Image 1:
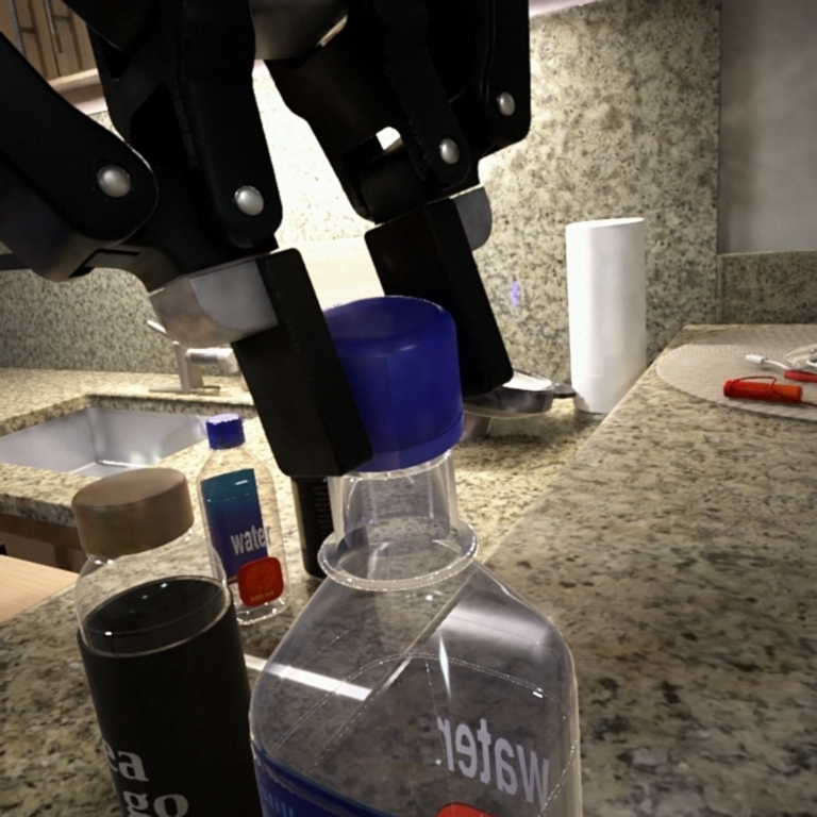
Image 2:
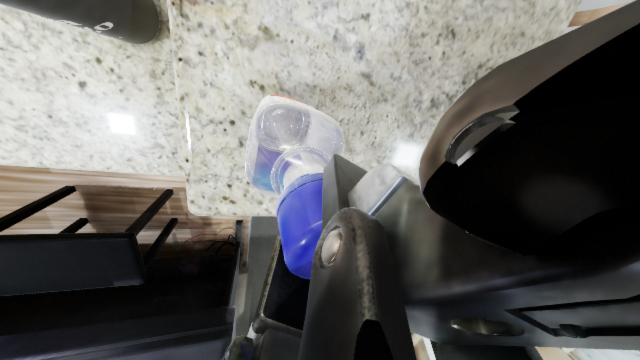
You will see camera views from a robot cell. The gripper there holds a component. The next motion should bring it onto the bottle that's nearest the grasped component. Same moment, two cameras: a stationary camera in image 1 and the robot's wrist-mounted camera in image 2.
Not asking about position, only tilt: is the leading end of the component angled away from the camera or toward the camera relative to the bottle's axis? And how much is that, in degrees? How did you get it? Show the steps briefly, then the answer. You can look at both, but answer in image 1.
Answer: If it were straight, the component would be seen about 73° from end-on
It's seen about 62° from end-on
Its rear end leans 73 - 62 = 11° toward the camera, so its leading end points away from the camera
So: Away, 11°
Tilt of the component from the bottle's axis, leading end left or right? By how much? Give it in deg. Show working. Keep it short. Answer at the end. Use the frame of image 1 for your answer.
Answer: Leading end at (385,431)
20 mm back along its center line: (373,335)
If it were straight, that would be at (374,330)
The difference has a component of 1.1 px left
At about 5.42 px/mm, that's 1.1 / 5.42 = 0.2 mm
Its rear end leans asin(0.2 / 20) = 1° that way, so its leading end points right
So: Right, 1°
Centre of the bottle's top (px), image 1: (389,457)
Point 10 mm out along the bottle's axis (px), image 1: (383,408)
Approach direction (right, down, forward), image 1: [0.10, 0.96, 0.27]
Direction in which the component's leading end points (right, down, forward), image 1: [0.10, 0.89, 0.44]
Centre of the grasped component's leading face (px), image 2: (314,204)
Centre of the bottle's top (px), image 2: (311,196)
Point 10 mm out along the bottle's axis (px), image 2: (317,210)
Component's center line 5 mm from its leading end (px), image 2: (318,213)
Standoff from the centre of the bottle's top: 5.4 mm
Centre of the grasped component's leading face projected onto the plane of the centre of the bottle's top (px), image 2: (311,197)
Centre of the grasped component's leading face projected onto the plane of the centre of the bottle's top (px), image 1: (388,458)
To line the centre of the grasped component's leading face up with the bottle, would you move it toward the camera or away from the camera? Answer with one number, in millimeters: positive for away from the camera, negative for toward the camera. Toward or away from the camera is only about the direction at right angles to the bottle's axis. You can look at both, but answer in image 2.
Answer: -0.3
